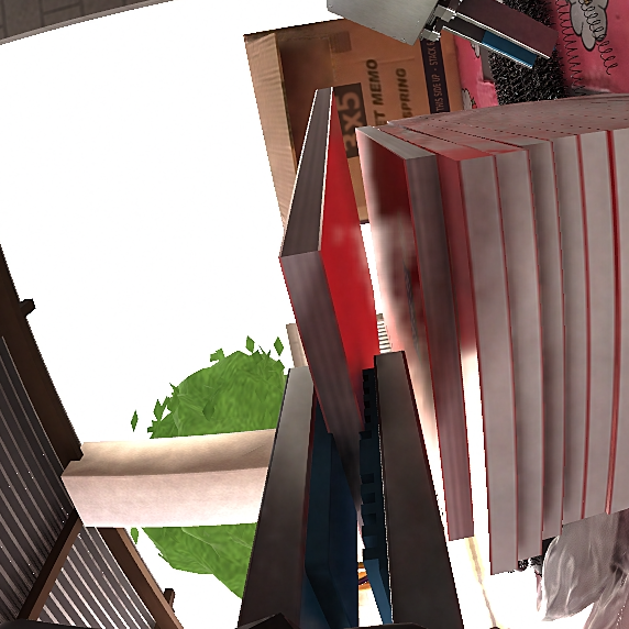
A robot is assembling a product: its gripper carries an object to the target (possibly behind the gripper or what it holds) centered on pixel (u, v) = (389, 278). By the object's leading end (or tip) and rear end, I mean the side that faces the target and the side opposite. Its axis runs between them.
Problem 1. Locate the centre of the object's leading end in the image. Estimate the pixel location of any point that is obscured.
(360, 280)

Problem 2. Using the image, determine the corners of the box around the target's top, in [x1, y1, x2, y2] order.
[354, 126, 448, 544]

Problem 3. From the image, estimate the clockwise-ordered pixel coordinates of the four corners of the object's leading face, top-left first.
(332, 86), (373, 291), (404, 584), (320, 250)

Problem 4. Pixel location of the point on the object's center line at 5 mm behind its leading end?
(341, 284)

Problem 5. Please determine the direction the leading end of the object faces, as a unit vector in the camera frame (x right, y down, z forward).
[0.98, -0.18, -0.05]

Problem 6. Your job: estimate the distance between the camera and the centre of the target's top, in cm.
16.5 cm

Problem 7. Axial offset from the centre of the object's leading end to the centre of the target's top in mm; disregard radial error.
8.5 mm

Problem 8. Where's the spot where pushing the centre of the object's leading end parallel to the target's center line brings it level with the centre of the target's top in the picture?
(393, 275)

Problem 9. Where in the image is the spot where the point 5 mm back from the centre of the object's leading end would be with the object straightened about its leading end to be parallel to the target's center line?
(341, 284)

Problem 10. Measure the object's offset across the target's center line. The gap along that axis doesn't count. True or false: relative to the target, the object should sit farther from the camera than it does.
True

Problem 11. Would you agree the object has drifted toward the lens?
Yes

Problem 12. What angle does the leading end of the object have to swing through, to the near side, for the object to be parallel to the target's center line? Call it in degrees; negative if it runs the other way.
-5

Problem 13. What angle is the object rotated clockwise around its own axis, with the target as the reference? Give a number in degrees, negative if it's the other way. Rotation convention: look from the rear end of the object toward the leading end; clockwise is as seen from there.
11

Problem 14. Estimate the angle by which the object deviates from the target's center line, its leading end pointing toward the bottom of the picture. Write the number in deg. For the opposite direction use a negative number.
-1
